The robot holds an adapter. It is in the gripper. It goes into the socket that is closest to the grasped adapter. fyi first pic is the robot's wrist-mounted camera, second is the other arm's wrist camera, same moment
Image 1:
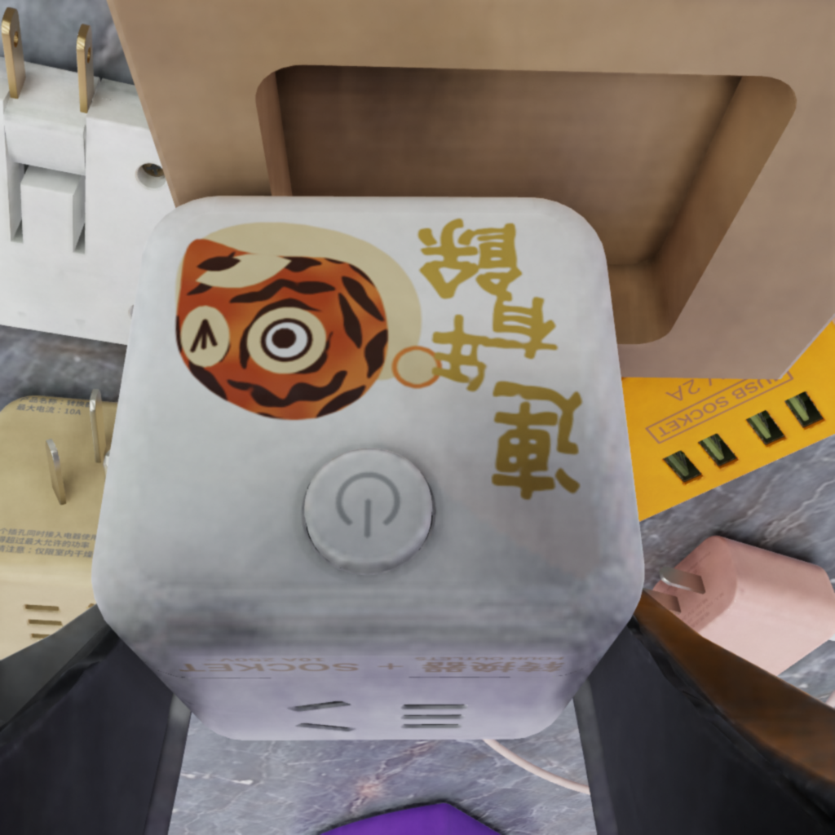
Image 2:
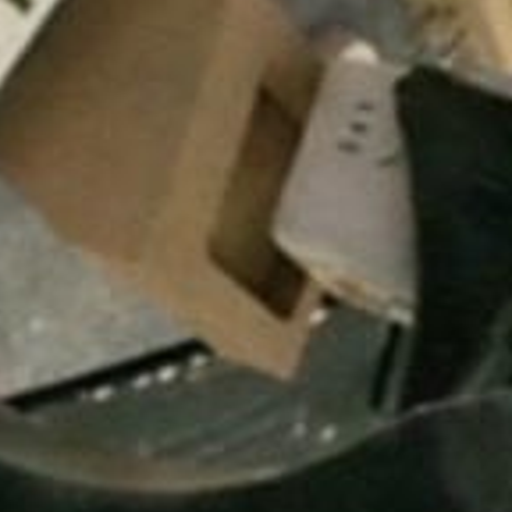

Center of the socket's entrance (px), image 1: (501, 235)
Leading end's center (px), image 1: (379, 311)
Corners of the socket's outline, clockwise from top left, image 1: (248, 63), (815, 77), (662, 344), (296, 338)
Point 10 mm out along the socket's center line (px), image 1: (504, 297)
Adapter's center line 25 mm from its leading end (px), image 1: (377, 462)
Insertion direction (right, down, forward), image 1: [0.00, -0.92, 0.40]
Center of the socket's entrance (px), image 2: (283, 195)
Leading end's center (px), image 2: (330, 177)
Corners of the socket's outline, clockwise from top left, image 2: (268, 50), (351, 144), (289, 328), (200, 254)
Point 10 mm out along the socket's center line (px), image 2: (309, 200)
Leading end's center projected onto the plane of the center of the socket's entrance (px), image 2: (319, 175)
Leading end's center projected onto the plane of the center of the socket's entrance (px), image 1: (380, 287)
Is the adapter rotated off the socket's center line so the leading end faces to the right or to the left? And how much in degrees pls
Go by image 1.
1° left
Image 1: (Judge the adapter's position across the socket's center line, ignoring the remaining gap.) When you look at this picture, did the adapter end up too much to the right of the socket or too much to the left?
left
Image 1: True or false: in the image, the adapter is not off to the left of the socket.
False
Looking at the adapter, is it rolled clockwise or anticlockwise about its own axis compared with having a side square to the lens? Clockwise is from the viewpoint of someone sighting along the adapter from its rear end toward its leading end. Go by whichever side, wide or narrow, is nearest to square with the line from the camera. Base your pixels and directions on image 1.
Anticlockwise
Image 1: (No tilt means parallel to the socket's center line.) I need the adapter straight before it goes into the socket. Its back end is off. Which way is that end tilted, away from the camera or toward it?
Toward the camera.
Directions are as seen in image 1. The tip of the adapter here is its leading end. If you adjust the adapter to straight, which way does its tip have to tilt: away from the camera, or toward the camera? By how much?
Toward the camera, 4 degrees
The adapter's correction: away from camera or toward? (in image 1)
Toward the camera.
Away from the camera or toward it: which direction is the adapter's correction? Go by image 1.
Toward the camera.
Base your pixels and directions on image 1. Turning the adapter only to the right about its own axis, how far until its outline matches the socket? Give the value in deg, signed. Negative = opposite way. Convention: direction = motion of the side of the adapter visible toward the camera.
1
